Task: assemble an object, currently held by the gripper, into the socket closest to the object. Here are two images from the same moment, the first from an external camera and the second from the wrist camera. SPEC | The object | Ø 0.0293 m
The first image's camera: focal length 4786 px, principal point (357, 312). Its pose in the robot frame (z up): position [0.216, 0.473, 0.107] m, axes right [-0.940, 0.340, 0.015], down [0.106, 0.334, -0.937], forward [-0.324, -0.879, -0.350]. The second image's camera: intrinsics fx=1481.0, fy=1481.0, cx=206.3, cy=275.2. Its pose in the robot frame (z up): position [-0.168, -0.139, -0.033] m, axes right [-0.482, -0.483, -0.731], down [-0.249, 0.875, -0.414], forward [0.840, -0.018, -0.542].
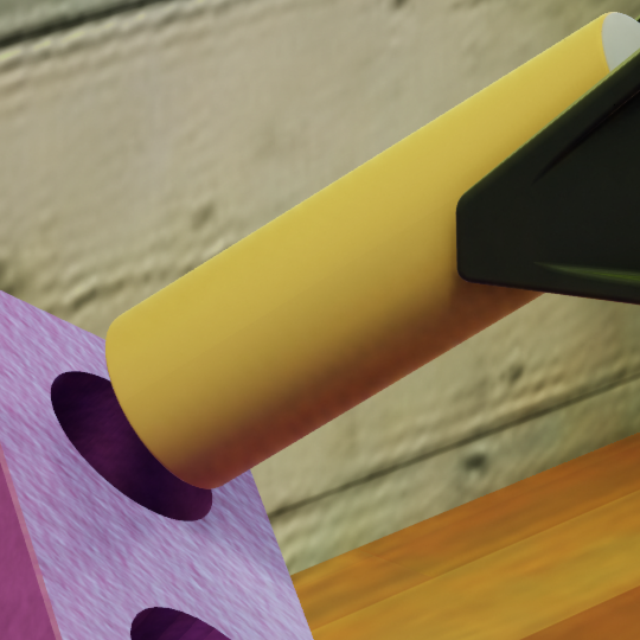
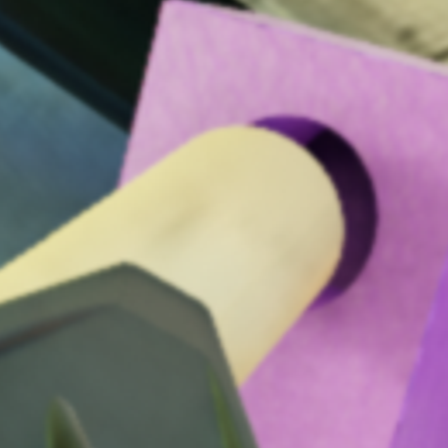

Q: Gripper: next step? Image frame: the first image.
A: Tilt the object's tail end 15 degrees to the left and 4 degrees away from the viewer, pivoting on its leading end. Shift the object 1.5 mm away from the viewer. Then guide it straight in.
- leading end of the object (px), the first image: (167, 402)
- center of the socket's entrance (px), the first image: (132, 445)
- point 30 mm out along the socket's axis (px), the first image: (257, 306)
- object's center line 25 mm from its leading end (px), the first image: (299, 322)
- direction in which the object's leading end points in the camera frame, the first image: [-0.78, 0.47, 0.40]
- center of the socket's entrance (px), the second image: (284, 214)
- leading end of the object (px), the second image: (248, 221)
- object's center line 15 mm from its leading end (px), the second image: (213, 253)
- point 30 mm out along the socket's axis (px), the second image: (193, 224)
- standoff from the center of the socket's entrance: 9.7 mm
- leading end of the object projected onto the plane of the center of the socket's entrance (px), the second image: (275, 218)
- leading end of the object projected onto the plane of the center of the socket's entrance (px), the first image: (127, 447)
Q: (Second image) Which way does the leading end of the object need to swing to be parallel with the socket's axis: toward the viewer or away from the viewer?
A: toward
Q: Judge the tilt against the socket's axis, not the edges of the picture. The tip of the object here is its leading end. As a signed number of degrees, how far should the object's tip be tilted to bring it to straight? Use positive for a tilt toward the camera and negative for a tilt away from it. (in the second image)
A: +5°
